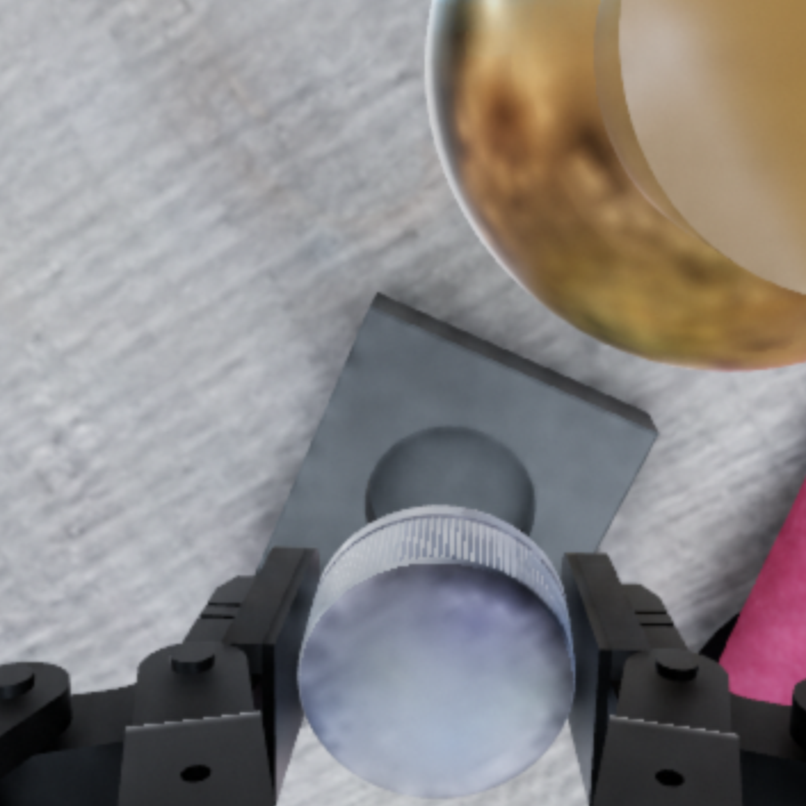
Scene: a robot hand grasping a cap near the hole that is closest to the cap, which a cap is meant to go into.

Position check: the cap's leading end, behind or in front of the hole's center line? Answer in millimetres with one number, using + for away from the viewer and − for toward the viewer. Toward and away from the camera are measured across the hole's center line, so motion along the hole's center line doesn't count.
-14.2
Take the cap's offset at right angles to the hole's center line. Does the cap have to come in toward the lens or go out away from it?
out
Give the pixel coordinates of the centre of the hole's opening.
(450, 507)
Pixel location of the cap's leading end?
(440, 621)
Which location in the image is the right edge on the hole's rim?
(535, 514)
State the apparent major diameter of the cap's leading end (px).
254
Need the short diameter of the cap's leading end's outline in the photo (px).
224
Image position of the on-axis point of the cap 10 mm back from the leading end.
(438, 656)
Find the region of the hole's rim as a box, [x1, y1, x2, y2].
[365, 426, 535, 584]
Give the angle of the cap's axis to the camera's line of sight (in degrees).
30
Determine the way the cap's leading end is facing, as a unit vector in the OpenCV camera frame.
[-0.01, -0.30, 0.95]
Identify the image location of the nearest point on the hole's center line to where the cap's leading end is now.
(431, 699)
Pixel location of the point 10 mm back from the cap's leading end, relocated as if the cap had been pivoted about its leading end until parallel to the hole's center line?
(437, 655)
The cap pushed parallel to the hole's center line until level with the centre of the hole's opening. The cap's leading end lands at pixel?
(456, 451)
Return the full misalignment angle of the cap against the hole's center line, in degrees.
1
